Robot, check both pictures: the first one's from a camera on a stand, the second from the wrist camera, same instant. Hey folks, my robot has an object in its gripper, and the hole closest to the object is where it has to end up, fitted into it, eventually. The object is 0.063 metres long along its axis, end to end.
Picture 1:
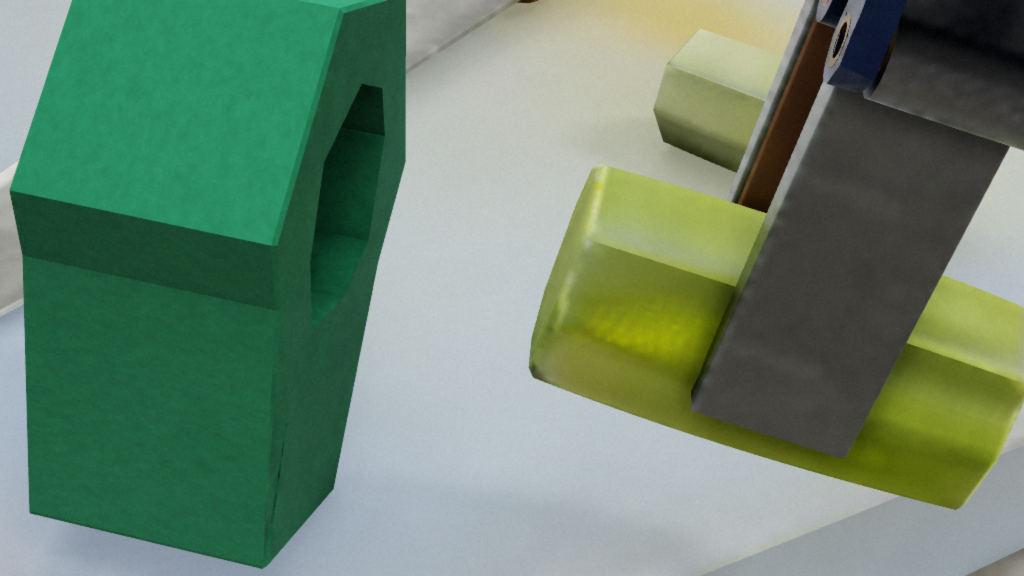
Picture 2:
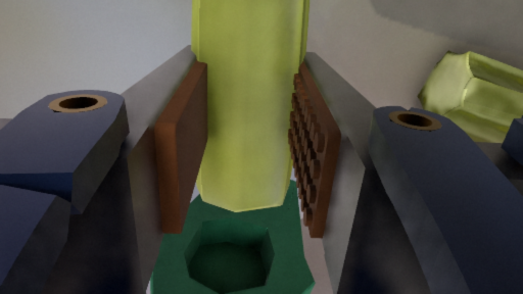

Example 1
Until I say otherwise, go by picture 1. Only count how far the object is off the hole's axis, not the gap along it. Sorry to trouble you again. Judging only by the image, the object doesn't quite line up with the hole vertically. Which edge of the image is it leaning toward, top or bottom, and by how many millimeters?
Bottom, 2.3 mm

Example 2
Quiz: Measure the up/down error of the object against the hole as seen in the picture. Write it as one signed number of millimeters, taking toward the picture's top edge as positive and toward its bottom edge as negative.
-2.3 mm

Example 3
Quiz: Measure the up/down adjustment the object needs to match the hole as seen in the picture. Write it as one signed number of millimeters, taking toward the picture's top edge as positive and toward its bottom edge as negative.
+2.3 mm

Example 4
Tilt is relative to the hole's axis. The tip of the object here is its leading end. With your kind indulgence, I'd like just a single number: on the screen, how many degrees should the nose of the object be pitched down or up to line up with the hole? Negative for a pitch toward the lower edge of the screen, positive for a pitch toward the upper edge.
-7.7°

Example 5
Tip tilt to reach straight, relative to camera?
11.7° away from the camera.

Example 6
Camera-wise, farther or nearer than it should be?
Farther

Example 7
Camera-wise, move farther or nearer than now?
Nearer
